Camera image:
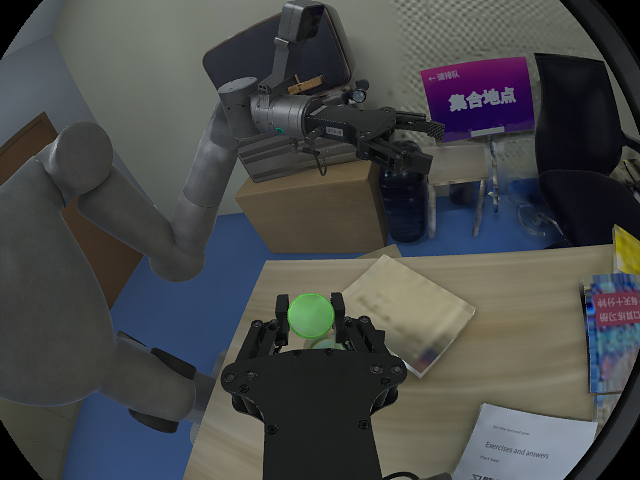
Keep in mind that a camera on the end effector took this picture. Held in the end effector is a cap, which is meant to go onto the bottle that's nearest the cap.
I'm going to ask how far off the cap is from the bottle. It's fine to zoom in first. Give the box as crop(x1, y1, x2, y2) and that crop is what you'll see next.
crop(260, 280, 380, 400)
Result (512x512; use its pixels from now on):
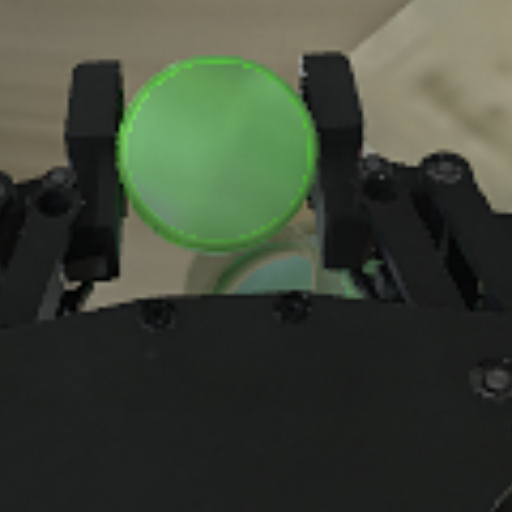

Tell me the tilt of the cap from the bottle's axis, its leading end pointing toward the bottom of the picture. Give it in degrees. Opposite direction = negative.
-21.0

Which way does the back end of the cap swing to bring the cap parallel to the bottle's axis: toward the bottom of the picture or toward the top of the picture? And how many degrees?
Up, 21.0°

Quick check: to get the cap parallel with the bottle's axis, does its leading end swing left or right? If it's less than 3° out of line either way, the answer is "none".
Right

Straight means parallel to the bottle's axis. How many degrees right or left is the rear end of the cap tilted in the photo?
19.9° right.

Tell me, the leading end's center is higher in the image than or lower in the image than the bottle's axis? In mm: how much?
Higher, 15 mm

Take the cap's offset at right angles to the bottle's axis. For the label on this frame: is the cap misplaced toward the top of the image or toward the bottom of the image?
Top

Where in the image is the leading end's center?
(215, 162)

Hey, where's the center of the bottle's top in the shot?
(250, 282)

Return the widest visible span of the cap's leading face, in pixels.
187 px

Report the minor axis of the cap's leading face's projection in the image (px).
182 px

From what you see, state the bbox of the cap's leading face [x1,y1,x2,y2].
[122, 71, 308, 254]

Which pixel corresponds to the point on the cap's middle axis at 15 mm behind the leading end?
(215, 151)

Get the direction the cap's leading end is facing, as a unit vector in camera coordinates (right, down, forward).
[-0.03, 0.41, 0.91]

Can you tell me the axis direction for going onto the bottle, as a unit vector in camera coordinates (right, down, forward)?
[0.33, 0.67, 0.67]

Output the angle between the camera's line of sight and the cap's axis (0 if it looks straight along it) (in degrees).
6.3°

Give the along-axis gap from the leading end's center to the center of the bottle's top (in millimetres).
17 mm

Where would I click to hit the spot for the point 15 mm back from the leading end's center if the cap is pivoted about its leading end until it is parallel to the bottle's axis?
(179, 118)

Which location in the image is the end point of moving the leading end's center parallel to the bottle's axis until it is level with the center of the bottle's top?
(251, 205)
